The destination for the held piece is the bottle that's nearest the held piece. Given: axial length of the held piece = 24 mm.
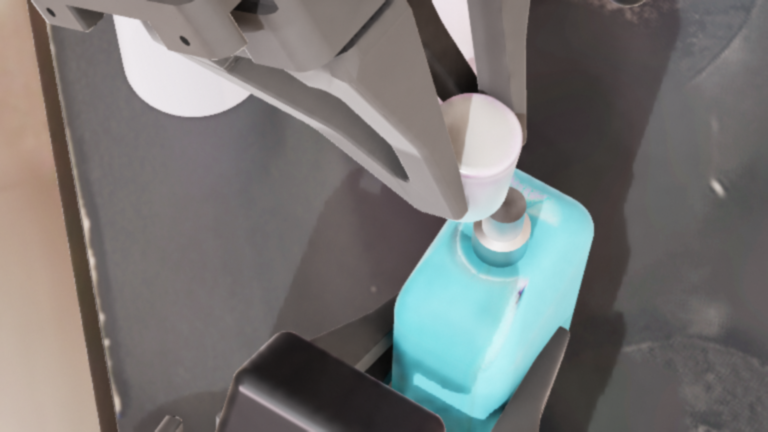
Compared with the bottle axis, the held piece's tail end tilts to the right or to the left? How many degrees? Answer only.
4° right
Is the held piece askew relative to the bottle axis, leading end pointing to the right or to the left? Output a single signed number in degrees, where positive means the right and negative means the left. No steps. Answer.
-4
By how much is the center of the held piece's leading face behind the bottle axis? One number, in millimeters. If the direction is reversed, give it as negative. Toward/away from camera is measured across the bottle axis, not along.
0.2
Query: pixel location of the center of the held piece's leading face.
[463, 180]
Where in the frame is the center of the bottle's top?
[505, 204]
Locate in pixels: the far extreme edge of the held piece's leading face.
[468, 140]
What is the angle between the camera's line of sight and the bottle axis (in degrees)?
27
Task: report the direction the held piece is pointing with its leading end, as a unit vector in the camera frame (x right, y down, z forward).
[-0.08, 0.41, 0.91]
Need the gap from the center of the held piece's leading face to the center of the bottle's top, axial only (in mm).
8.9
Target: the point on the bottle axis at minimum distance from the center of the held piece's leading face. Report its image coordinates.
[508, 187]
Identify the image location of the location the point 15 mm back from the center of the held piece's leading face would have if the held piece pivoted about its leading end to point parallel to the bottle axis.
[466, 149]
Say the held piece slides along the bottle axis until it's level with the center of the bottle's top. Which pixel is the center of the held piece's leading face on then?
[461, 198]
